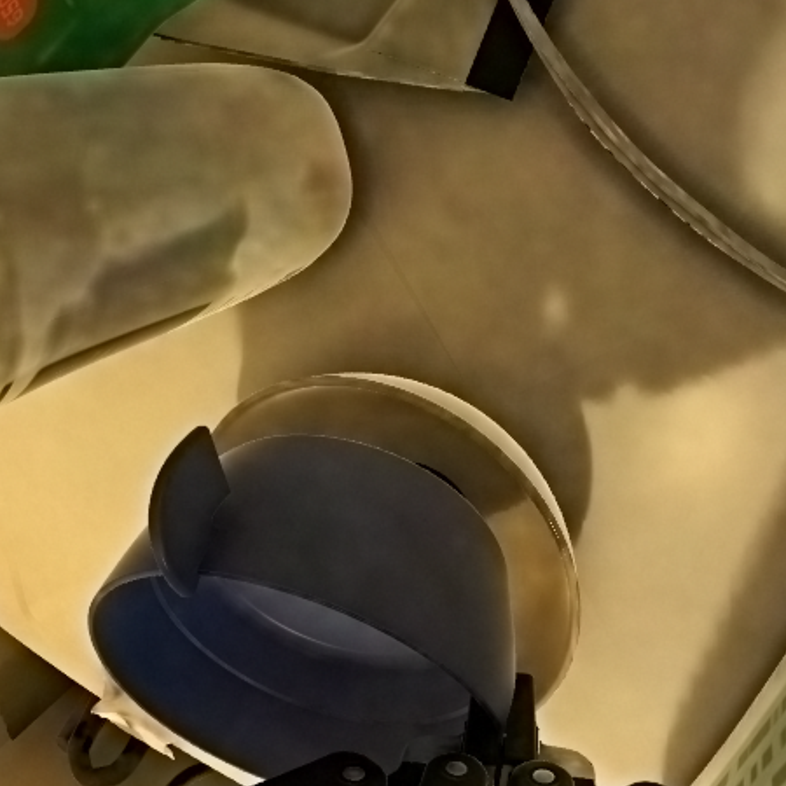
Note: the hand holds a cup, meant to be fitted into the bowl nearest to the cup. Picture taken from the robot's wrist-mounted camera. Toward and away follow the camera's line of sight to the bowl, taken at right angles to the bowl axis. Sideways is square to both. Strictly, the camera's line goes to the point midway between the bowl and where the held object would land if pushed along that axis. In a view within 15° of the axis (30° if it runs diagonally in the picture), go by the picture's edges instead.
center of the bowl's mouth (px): (365, 588)
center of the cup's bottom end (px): (343, 560)
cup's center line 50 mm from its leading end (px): (287, 710)
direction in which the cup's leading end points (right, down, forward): [0.23, -0.64, 0.73]
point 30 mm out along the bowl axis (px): (322, 646)
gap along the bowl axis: 15.0 mm
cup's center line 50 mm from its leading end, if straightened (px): (249, 673)
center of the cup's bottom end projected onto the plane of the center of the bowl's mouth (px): (365, 534)
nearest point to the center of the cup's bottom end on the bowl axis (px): (344, 615)
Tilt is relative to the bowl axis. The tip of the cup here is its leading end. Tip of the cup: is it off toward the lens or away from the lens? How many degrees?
Toward the lens, 6°
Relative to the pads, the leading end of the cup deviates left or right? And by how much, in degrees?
right, 3 degrees
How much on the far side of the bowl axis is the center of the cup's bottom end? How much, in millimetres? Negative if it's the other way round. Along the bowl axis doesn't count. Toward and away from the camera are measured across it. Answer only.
-18.4
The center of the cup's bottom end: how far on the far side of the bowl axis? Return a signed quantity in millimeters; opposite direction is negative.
-18.4
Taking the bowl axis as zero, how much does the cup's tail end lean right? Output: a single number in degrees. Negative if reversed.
+14
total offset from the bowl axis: 21.1 mm
